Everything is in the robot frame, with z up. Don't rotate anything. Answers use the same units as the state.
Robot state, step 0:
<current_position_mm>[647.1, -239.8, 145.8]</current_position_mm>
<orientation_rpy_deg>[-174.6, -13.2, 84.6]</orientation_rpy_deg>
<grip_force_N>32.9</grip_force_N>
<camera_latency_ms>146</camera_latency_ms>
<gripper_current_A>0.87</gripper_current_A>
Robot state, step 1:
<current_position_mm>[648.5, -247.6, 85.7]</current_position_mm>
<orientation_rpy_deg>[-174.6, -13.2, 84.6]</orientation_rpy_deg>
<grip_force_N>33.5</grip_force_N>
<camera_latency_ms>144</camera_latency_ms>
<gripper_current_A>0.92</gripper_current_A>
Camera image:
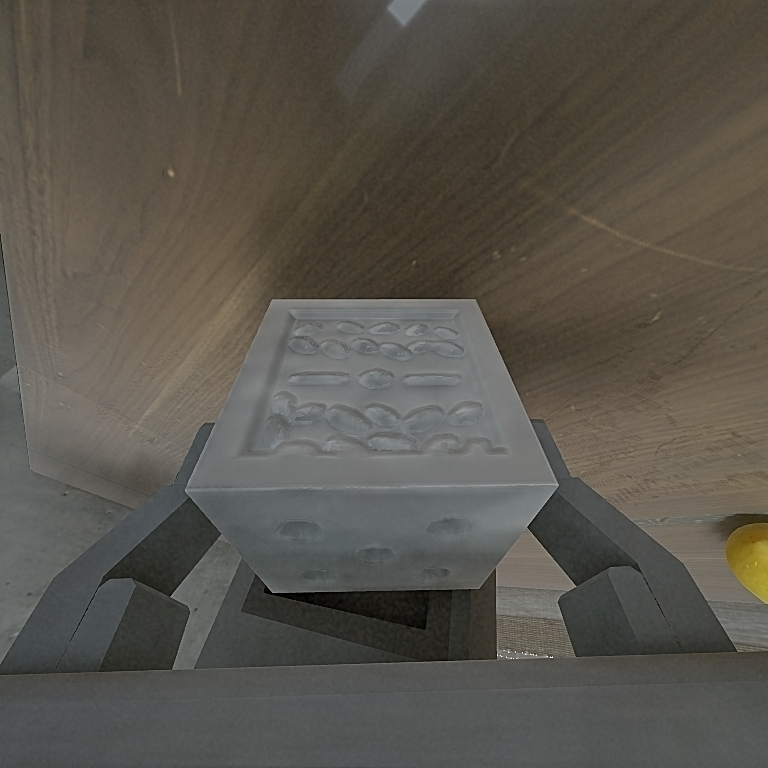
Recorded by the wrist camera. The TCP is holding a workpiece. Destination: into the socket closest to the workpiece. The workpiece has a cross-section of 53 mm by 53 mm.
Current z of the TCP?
85.7 mm

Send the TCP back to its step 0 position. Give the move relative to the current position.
[-1.4, 7.8, 60.1]
